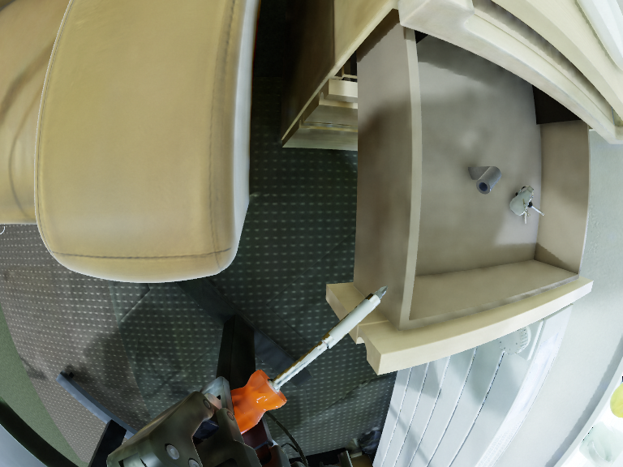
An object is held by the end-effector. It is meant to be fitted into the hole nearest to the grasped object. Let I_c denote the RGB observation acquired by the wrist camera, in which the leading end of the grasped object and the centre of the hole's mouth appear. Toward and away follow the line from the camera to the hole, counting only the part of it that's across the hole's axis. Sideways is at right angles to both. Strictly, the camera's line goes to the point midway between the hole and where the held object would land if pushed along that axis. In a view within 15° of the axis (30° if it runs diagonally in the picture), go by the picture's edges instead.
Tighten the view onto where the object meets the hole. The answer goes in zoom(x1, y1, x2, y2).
zoom(320, 160, 540, 380)
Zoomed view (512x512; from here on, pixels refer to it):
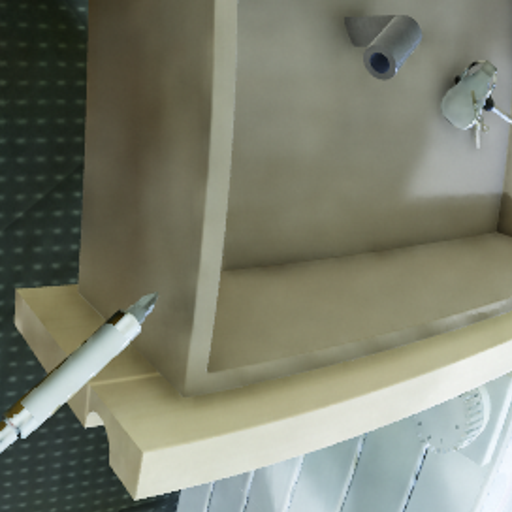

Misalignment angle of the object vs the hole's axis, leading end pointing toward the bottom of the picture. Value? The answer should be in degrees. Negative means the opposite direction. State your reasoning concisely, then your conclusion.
Leading end at (158,293)
50 mm back along its center line: (38,403)
If it were straight, that would be at (36,400)
The difference has a component of 4.4 px toward the bottom of the picture
At about 3.45 px/mm, that's 4.4 / 3.45 = 1.3 mm
Its rear end leans asin(1.3 / 50) = 1° that way, so its leading end points toward the top of the picture
=> -1

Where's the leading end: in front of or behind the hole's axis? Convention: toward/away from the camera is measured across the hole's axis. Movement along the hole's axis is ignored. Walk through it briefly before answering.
Leading end at (158,293), hole at (379,63)
Gap along the axis ≈ 154.7 mm
Pushed straight in, it lands at (381,60)
Its miss has a component of 3.5 px toward the viewer
Scale that way ≈ 1.72 px/mm
Offset = 3.5 / 1.72 = 2.0 mm
=> In front
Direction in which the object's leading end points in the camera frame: [0.76, -0.57, 0.31]
